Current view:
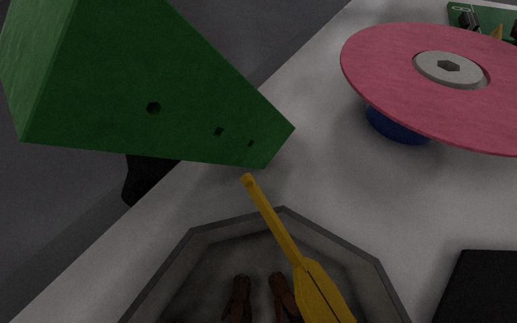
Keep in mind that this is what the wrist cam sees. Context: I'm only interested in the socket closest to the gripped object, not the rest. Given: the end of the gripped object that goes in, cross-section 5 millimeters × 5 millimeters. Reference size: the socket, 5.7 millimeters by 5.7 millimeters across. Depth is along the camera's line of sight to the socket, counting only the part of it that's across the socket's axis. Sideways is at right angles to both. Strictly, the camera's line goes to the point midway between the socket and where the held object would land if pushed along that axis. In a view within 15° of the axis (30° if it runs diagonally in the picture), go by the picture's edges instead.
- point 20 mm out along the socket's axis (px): (241, 153)
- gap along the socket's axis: 25 mm
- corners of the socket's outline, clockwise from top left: (218, 126), (224, 129), (219, 137), (212, 135)
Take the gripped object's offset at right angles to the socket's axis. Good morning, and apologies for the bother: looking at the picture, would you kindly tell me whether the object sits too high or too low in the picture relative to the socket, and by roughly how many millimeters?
Too low, by 7 mm
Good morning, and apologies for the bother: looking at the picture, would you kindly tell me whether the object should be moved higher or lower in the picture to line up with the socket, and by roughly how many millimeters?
Higher, by 7 mm
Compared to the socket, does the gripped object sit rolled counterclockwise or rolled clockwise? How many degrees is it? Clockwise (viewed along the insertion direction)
Unclear from this view: probably between 11.0 degrees clockwise and 29.0 degrees counterclockwise. I'd look again from closer, or from another side.
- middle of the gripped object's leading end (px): (244, 175)
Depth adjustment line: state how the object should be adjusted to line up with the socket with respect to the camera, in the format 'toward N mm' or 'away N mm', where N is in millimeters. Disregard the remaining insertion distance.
toward 10 mm
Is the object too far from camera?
Yes
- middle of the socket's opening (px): (218, 131)
